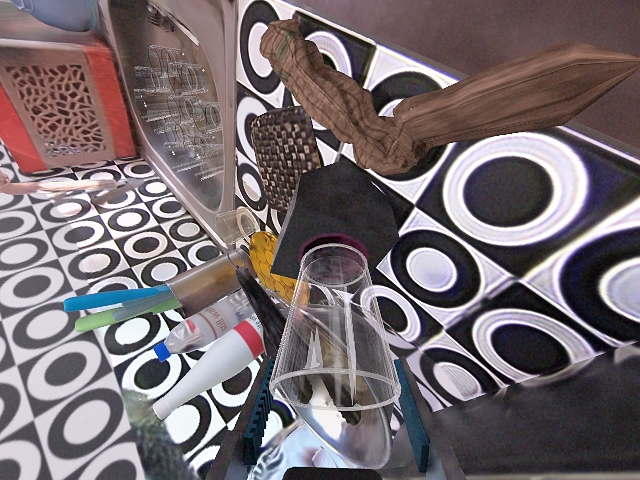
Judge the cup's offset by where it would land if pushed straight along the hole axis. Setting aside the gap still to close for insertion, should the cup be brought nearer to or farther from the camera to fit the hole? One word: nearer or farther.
farther

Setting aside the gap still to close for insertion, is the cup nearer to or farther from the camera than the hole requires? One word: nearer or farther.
nearer
